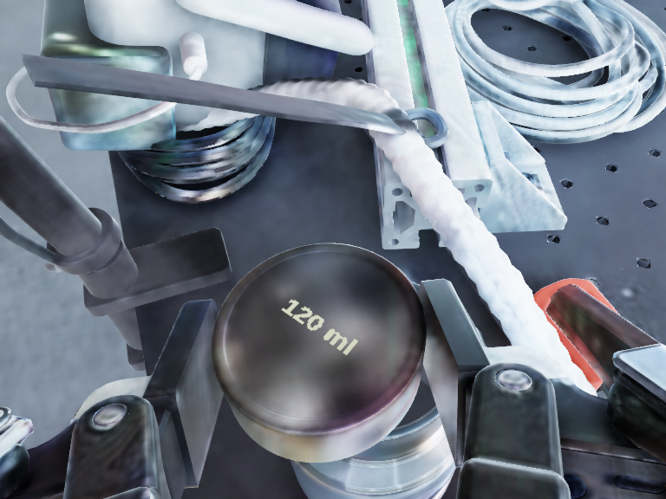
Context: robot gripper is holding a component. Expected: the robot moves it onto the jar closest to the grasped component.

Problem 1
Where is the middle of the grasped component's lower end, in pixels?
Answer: [323, 360]
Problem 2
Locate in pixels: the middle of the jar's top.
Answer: [376, 347]
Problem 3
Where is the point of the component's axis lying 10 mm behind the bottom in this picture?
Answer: [320, 340]
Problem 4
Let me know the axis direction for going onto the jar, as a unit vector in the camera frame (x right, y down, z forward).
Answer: [0.05, 0.62, 0.78]
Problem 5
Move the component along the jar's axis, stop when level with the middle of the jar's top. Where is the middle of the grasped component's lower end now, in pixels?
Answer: [324, 366]
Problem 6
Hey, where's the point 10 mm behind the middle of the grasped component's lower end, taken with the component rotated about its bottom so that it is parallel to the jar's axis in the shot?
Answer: [321, 341]
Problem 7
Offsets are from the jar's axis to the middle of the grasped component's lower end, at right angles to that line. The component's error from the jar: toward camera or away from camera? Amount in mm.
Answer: Toward camera, 4.7 mm.
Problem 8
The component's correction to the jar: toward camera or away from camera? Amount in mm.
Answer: Away from camera, 4.7 mm.
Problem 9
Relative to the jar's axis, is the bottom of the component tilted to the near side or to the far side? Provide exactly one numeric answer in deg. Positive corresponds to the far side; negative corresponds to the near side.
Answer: -1
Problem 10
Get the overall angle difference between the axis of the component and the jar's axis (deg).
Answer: 2
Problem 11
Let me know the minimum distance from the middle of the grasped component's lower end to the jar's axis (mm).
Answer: 14.3
